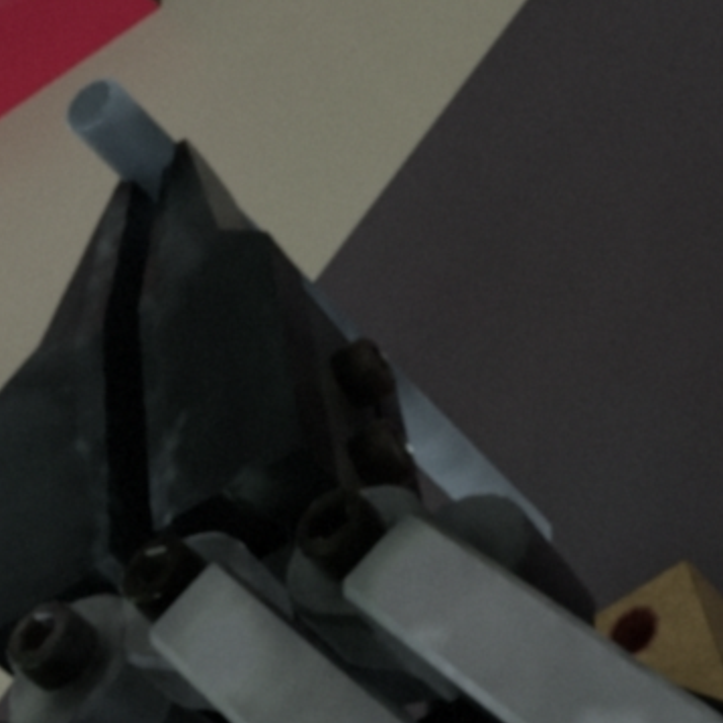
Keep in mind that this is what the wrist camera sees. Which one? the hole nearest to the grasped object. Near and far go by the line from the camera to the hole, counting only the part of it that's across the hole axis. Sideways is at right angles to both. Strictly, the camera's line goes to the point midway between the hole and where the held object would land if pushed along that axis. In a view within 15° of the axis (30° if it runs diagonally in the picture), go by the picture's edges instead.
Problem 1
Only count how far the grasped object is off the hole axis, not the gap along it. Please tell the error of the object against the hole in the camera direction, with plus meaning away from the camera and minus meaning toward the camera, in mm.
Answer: +4.4 mm

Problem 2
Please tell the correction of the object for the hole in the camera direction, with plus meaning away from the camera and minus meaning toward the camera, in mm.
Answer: -4.4 mm

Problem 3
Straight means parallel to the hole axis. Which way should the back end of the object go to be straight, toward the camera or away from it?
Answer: Away from the camera, by 11°.
